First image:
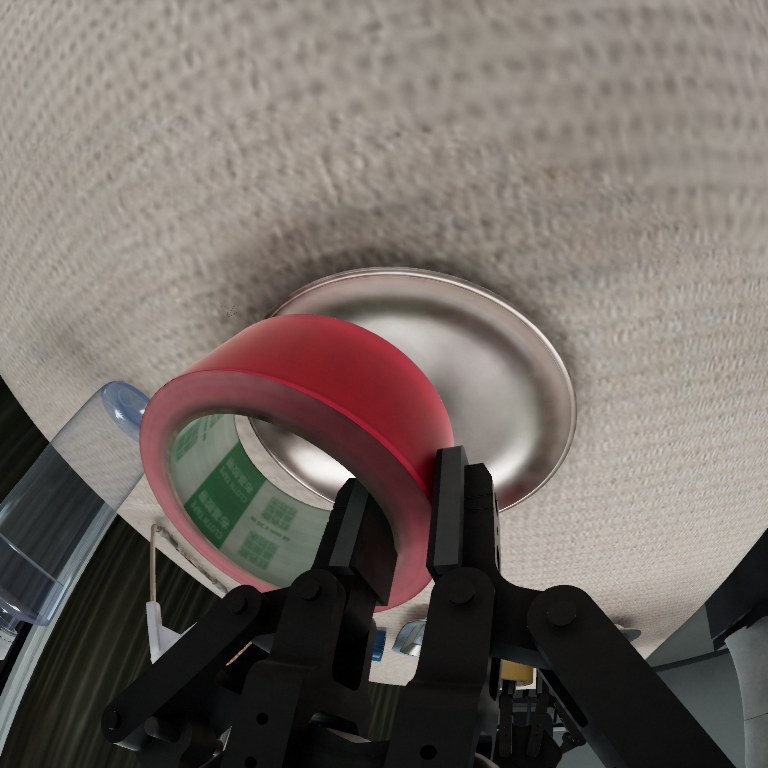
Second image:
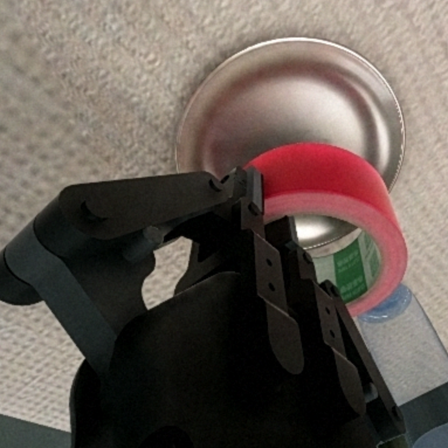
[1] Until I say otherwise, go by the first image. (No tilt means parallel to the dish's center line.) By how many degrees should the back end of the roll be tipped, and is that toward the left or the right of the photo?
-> 4°, toward the right.

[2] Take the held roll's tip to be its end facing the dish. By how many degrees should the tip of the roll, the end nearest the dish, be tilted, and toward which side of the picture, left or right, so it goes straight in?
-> 4° to the left

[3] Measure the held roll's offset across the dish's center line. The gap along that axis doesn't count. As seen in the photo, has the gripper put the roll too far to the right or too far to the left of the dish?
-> It has put it too far to the left.

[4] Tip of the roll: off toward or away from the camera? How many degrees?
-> Away, 10°

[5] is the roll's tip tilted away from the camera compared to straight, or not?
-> yes
